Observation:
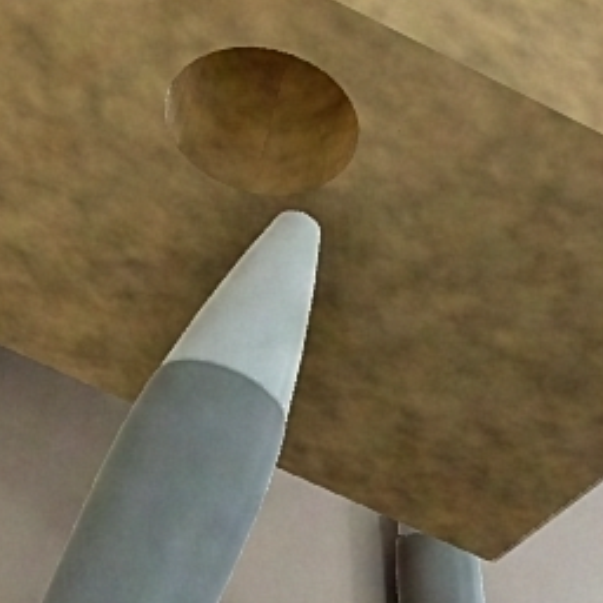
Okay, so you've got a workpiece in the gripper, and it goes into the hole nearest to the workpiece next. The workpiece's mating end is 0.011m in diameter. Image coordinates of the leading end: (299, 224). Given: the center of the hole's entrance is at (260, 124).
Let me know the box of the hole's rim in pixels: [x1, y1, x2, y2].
[165, 47, 359, 194]
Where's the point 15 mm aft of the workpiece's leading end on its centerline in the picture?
(223, 393)
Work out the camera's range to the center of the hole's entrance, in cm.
13.5 cm
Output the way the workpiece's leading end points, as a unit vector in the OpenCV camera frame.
[0.40, -0.85, 0.34]
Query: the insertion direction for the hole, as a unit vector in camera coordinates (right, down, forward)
[0.26, -0.84, 0.48]
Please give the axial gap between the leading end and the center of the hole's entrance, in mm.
5.2
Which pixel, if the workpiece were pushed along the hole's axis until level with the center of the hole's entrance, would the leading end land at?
(313, 172)
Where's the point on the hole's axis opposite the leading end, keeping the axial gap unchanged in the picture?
(246, 176)
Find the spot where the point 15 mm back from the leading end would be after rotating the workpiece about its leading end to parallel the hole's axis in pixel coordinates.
(257, 387)
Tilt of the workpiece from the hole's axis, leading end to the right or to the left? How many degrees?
8° right
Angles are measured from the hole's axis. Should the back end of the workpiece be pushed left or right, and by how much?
Right, 8°
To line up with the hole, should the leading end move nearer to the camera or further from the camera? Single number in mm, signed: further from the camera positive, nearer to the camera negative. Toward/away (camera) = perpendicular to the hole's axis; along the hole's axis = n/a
-3.4
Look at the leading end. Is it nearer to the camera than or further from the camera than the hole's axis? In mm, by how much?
3.4 mm further
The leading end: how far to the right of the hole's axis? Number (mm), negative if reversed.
4.6
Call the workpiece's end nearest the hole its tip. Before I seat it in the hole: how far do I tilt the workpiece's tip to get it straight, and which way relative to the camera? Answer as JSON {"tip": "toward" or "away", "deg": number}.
{"tip": "away", "deg": 8}
